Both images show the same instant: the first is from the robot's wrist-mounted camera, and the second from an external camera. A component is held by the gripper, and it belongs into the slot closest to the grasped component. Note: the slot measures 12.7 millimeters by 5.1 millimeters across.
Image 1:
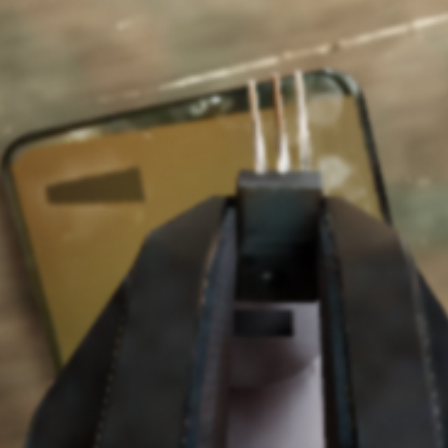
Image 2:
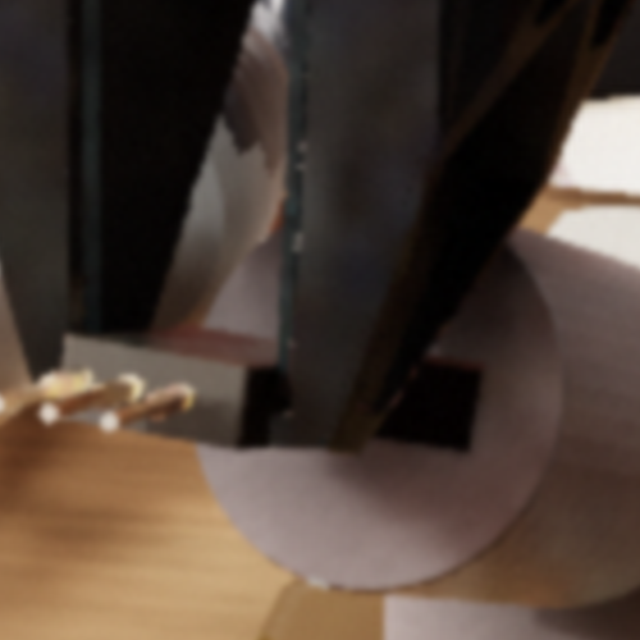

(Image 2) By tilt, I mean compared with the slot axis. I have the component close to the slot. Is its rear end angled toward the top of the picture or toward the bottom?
Bottom

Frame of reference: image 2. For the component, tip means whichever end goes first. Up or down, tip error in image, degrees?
Up 6°

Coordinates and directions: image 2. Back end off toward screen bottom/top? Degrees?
Toward screen bottom, 6°

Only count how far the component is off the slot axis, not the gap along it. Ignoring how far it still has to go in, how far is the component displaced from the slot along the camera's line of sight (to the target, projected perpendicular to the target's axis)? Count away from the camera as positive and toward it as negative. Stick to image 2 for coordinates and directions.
+3.5 mm

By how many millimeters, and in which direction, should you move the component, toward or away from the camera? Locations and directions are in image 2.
3.5 mm toward the camera

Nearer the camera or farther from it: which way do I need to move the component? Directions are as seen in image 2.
Nearer the camera.
